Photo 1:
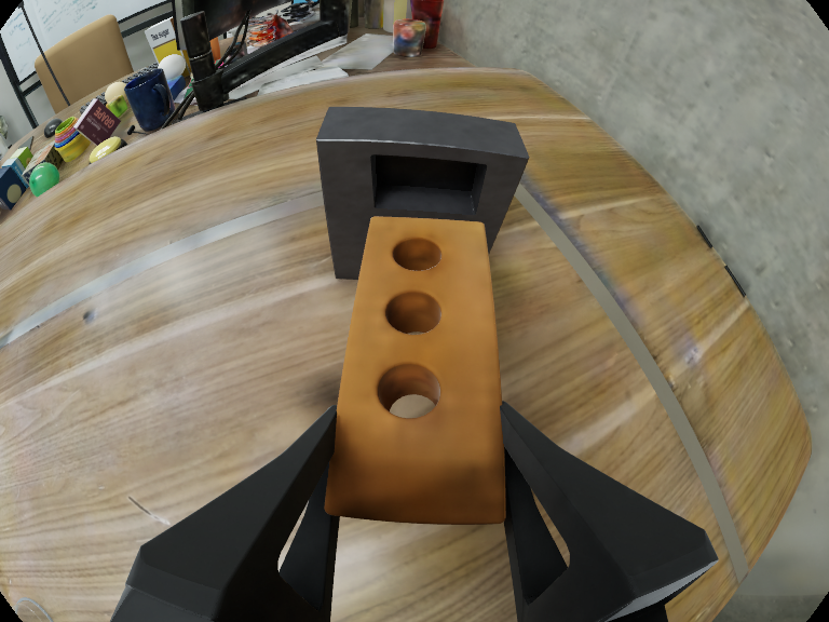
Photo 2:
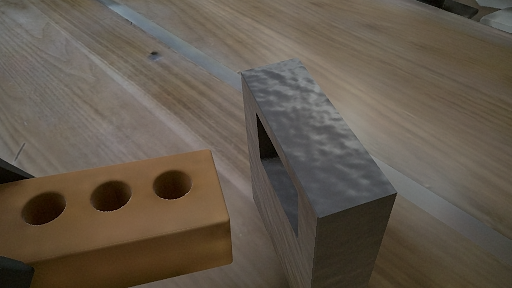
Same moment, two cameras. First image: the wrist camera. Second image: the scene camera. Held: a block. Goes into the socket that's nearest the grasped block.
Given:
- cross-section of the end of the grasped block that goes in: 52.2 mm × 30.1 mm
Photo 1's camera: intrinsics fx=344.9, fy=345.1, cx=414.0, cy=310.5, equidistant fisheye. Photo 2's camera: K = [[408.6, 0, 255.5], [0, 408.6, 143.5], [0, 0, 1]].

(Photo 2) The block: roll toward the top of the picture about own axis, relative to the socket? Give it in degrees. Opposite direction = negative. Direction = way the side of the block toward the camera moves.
5
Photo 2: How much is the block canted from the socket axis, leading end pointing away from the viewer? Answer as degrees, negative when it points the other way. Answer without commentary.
1
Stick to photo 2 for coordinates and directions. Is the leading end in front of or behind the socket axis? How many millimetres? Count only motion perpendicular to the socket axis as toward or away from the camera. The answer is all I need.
Behind, 6.7 mm
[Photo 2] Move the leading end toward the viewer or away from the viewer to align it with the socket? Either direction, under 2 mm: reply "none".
Toward
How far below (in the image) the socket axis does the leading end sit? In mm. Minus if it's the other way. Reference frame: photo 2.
6.0
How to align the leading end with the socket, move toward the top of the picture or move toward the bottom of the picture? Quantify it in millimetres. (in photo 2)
Up, 6.0 mm
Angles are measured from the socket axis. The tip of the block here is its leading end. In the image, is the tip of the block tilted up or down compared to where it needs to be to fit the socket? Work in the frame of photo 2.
down
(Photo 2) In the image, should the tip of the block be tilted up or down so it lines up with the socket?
up
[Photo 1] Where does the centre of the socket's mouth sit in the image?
(427, 186)
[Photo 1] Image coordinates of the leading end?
(428, 241)
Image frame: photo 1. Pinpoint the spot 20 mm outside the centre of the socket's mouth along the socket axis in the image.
(428, 214)
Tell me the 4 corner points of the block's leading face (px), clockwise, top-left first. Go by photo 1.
(371, 215), (488, 221), (478, 266), (376, 260)
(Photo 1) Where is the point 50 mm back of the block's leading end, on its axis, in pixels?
(424, 334)
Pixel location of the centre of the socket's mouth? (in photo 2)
(276, 173)
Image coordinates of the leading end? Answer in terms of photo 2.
(221, 203)
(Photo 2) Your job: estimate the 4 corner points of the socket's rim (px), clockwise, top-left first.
(255, 111), (299, 196), (298, 240), (259, 157)
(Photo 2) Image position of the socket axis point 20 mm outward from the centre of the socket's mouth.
(237, 185)
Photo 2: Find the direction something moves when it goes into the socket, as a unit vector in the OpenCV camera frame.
[0.95, -0.27, 0.19]
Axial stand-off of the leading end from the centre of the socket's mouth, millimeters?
29.5 mm
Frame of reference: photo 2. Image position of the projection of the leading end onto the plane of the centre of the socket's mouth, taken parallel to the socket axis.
(277, 186)
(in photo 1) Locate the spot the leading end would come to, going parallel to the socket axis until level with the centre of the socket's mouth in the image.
(426, 199)
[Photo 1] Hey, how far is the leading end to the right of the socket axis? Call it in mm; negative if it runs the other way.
-0.7
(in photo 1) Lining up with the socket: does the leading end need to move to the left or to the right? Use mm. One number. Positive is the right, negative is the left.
0.7
